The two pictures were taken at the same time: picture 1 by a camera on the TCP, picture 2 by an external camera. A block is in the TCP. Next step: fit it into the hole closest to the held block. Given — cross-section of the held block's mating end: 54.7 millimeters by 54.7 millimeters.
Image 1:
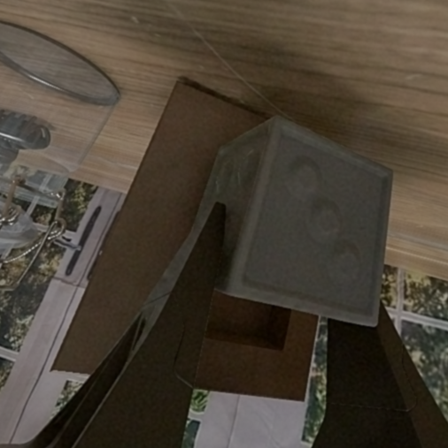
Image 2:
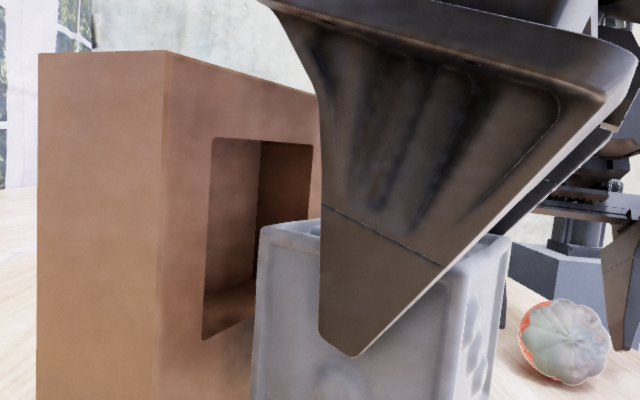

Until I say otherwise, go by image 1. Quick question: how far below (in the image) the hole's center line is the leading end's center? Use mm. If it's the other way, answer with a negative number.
-22.5
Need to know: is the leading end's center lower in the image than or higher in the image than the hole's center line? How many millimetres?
22.5 mm higher
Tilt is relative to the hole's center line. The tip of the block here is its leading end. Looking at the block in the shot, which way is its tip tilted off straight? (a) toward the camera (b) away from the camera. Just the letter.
a
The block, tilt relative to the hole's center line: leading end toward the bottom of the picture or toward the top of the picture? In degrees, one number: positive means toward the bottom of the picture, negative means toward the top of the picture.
-0.7
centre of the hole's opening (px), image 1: [244, 273]
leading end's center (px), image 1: [255, 222]
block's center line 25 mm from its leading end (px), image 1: [282, 221]
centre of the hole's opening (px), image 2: [265, 228]
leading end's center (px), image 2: [306, 298]
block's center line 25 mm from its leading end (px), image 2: [376, 319]
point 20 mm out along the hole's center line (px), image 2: [321, 239]
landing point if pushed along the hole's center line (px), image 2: [271, 289]
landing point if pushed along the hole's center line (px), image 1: [245, 223]
